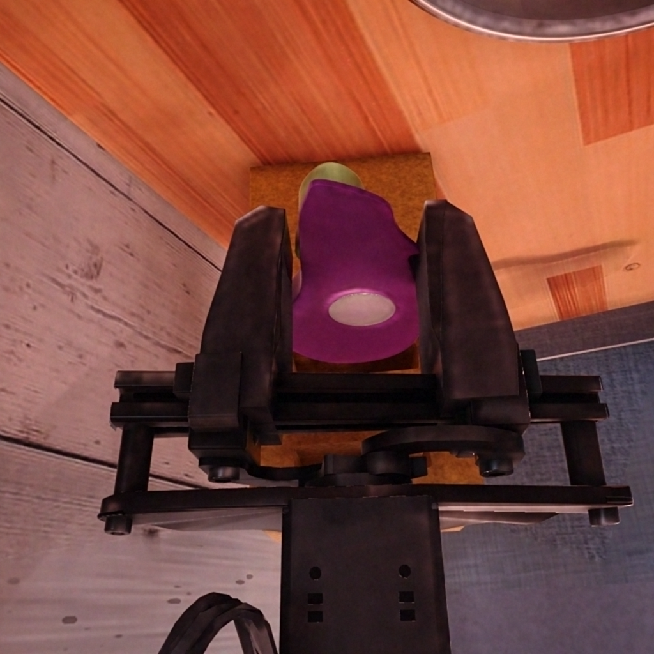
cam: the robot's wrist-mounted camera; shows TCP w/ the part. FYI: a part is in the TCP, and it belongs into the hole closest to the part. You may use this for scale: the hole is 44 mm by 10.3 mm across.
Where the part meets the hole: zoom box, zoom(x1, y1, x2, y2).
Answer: zoom(200, 90, 560, 450)
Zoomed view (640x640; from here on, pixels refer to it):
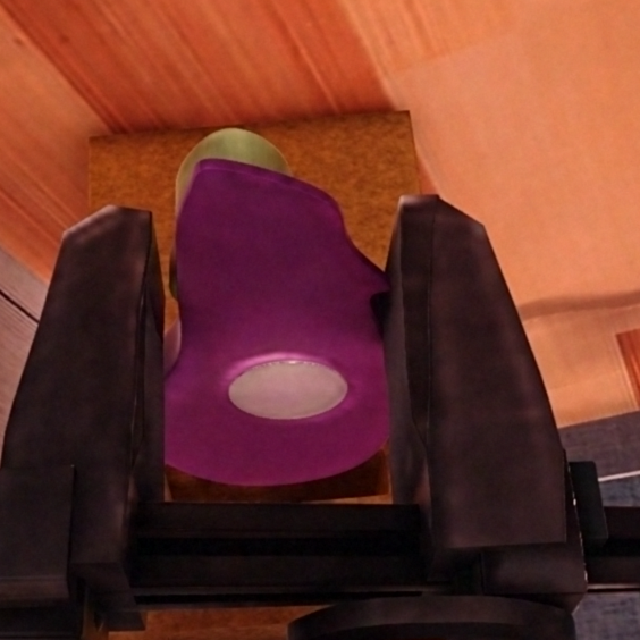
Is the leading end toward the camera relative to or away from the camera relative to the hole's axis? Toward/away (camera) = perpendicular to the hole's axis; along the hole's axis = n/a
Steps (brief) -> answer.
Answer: Leading end at [269, 464], hole at [274, 479]
Gap along the axis ≈ 12.7 mm
Pushed straight in, it lands at [271, 490]
Its miss has a component of 11.0 px toward the camera
Scale that way ≈ 4.79 px/mm
Offset = 11.0 / 4.79 = 2.3 mm
=> toward
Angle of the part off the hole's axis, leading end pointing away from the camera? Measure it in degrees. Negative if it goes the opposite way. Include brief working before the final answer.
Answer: If it were straight, the part would be seen about 23° from end-on
It's seen about 24° from end-on
Its rear end leans 24 - 23 = 1° away from the camera, so its leading end points toward the camera
=> -1
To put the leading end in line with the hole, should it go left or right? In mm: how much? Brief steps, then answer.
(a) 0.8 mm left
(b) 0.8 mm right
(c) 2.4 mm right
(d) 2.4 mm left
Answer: Leading end at [269, 464], hole at [274, 479]
Gap along the axis ≈ 12.7 mm
Pushed straight in, it lands at [271, 490]
Its miss has a component of 3.9 px left
Scale that way ≈ 5.16 px/mm
Offset = 3.9 / 5.16 = 0.8 mm
=> b
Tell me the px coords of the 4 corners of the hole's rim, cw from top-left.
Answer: [161, 463], [384, 446], [390, 495], [162, 512]
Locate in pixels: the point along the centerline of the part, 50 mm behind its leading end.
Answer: [255, 322]
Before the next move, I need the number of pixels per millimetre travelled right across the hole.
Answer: 5.1
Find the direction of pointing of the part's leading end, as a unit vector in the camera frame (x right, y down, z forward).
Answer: [0.08, 0.44, 0.89]
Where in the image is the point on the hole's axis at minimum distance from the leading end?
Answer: [272, 453]
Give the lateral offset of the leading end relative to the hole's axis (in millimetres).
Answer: 2.4 mm
